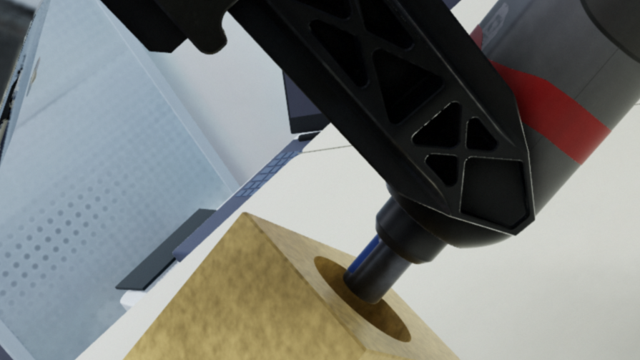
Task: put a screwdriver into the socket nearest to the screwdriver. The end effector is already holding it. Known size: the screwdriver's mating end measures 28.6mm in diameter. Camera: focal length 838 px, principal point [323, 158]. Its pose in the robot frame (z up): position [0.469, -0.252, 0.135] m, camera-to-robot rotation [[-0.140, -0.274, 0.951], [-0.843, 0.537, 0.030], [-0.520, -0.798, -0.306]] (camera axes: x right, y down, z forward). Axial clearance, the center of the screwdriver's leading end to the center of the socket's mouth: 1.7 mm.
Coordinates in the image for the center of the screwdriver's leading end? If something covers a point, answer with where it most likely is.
[359, 289]
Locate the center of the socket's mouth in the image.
[362, 297]
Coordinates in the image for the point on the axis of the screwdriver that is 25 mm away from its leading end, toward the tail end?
[427, 211]
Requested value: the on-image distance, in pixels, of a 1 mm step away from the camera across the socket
0.9
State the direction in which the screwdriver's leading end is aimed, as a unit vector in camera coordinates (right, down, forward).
[-0.61, 0.75, 0.25]
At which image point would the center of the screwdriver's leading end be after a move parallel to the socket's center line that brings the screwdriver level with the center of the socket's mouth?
[354, 294]
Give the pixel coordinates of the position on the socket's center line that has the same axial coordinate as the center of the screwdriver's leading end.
[367, 292]
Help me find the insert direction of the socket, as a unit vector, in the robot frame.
[-0.01, 0.95, -0.32]
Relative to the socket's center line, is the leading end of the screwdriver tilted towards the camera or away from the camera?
away
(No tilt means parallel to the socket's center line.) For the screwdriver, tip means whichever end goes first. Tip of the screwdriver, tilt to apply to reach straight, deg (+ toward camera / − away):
8°
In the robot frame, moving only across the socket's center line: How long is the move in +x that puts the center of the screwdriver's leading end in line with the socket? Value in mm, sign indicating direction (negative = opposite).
2.1
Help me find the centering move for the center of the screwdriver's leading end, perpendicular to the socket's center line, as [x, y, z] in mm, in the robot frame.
[2.1, -0.9, -2.8]
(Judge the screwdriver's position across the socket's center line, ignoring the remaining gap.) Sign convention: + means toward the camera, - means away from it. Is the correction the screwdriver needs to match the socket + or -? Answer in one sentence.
The correction is -.
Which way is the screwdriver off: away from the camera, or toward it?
toward
